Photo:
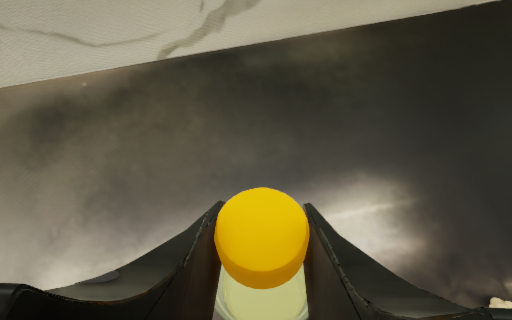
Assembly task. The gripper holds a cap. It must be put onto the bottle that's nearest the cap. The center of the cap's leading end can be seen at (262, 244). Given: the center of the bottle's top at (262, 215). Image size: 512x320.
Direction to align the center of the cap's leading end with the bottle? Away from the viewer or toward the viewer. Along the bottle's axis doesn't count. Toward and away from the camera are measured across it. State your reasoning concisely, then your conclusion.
Bottom at (262, 244), bottle at (262, 215)
Gap along the axis ≈ 14.3 mm
Pushed straight on, it lands at (262, 253)
Its miss has a component of 38.5 px toward the viewer
Scale that way ≈ 2.32 px/mm
Offset = 38.5 / 2.32 = 16.6 mm
Answer: Away

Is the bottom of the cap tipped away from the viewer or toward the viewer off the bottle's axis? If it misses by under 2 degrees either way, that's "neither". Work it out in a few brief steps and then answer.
If it were straight, the cap would be seen about 15° from end-on
It's seen about 22° from end-on
Its rear end leans 22 - 15 = 7° away from the viewer, so its bottom points toward the viewer
Answer: Toward

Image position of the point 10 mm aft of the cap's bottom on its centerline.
(261, 233)

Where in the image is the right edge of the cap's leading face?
(306, 243)

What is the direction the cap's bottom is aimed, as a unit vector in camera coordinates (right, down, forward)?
[0.03, 0.58, 0.82]

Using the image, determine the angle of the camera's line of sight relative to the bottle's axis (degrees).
20

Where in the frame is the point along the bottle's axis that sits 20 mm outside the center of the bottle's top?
(262, 197)

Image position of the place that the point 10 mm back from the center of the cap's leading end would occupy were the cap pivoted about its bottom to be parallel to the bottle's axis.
(261, 236)
